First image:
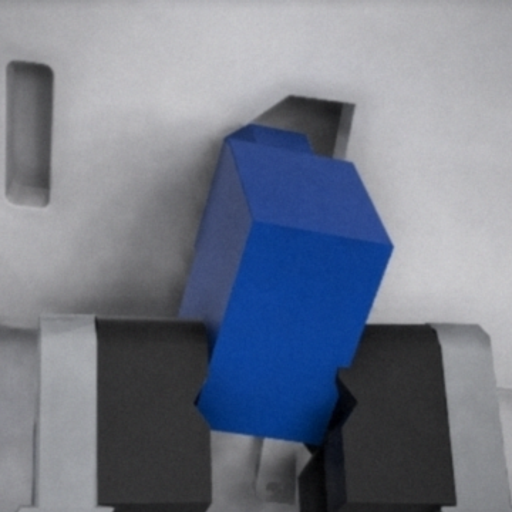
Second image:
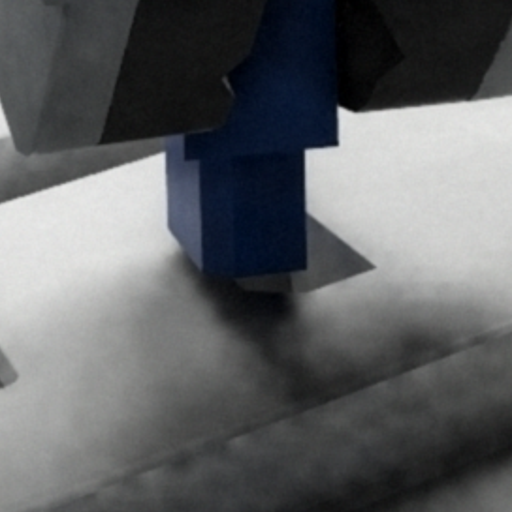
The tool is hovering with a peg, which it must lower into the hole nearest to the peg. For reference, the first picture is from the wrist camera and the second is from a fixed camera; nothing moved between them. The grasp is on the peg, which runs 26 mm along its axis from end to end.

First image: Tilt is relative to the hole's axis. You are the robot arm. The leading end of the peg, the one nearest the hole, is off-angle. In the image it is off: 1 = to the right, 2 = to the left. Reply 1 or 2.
2
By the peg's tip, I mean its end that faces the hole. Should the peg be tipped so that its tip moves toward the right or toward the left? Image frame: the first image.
Its tip should move toward the right.
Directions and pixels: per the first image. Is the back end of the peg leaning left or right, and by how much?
Right, 10°
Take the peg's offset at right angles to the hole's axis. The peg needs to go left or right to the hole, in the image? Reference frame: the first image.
Right
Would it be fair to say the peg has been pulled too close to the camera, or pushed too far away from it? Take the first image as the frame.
pushed
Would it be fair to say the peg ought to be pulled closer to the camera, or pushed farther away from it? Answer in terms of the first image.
pulled
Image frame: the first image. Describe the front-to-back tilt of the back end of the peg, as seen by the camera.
Leaning toward the camera
